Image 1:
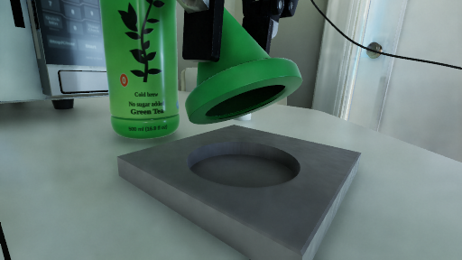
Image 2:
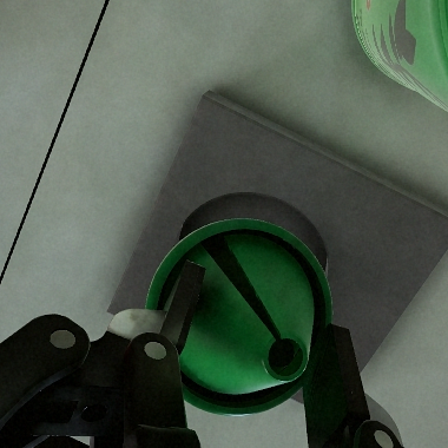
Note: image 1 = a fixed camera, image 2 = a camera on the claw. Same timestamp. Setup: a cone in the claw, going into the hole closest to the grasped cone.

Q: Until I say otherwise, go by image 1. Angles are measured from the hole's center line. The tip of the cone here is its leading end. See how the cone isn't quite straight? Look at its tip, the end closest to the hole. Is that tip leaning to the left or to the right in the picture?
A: Right
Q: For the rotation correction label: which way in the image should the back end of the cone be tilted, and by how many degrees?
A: Right, 22°
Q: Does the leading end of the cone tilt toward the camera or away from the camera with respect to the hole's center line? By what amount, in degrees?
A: Toward, 22 deg
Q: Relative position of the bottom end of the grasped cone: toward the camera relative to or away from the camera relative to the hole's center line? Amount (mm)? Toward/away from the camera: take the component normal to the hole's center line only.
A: Away, 0.4 mm
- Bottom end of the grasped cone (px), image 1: [245, 104]
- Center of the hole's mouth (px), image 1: [242, 159]
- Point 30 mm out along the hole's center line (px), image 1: [245, 113]
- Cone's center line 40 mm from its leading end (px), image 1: [225, 45]
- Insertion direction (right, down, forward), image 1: [-0.04, 0.96, 0.26]
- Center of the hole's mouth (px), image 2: [249, 265]
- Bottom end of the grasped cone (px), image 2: [238, 310]
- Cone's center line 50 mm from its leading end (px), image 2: [268, 340]
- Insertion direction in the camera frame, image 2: [0.10, -0.30, 0.95]
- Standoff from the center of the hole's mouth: 35.2 mm
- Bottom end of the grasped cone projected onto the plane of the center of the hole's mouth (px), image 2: [249, 264]
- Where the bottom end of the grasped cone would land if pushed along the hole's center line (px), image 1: [242, 158]
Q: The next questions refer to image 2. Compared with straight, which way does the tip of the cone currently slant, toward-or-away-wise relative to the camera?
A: Away from the camera
